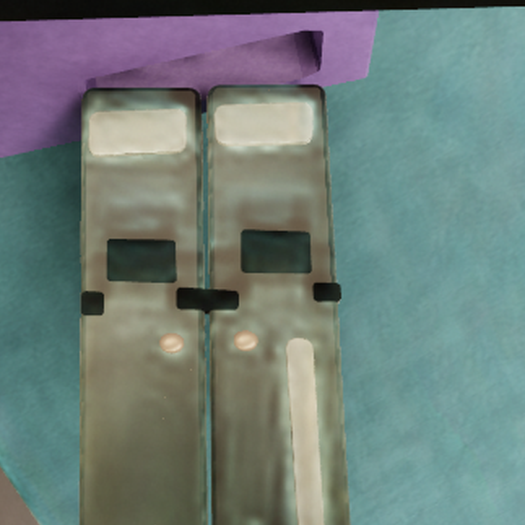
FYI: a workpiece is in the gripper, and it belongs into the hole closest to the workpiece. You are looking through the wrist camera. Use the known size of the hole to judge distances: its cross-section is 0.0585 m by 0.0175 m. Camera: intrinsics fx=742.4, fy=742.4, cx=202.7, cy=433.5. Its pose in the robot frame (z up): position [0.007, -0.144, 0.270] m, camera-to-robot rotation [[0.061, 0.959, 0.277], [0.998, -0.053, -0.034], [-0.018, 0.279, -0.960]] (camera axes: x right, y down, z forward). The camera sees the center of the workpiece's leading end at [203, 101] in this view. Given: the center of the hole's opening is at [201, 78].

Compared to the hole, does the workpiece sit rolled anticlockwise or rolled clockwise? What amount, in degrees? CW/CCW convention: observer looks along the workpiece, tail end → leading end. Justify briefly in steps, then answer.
Across its leading end, its midline runs from [88, 103] to [319, 99]
Matched to the hole, that would run from [90, 110] to [320, 92]
So it's rolled about 5° clockwise
Final answer: 5° clockwise
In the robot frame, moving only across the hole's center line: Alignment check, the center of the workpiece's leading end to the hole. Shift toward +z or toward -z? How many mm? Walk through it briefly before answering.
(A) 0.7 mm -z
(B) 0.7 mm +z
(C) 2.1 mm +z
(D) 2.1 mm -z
Move to the right ≈ 0.6 mm, along [-0.14, 0.99, 0.01]
Move away from the viewer ≈ -2.3 mm, along [0.43, 0.07, -0.90]
z: 0.6 × 0.01 + -2.3 × -0.9 = 2.1 mm
Final answer: C
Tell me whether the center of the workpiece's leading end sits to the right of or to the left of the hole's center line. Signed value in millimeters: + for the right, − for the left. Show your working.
Leading end at [203, 101], hole at [201, 78]
Gap along the axis ≈ 4.6 mm
Pushed straight in, it lands at [200, 84]
Its miss has a component of 2.5 px to the left
Scale that way ≈ 4.13 px/mm
Offset = 2.5 / 4.13 = 0.6 mm
Final answer: -0.6
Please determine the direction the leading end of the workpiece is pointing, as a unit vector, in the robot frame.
[-0.90, 0.03, -0.44]
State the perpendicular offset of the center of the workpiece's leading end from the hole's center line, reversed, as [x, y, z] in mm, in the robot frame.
[-1.1, 0.4, 2.1]
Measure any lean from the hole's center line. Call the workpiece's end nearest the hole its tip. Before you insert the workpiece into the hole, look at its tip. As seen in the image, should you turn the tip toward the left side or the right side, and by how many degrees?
The left side, 9 degrees
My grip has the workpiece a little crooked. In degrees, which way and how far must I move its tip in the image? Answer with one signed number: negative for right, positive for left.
9°
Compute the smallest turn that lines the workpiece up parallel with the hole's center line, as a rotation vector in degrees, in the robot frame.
[-4, 0, 8]
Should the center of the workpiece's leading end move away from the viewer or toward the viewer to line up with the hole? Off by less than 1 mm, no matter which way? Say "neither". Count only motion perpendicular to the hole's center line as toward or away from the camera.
Toward
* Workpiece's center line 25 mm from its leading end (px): [204, 196]
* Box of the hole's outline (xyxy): [74, 25, 324, 124]
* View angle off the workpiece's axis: 56°
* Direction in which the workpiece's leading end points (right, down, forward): [-0.01, -0.98, 0.17]
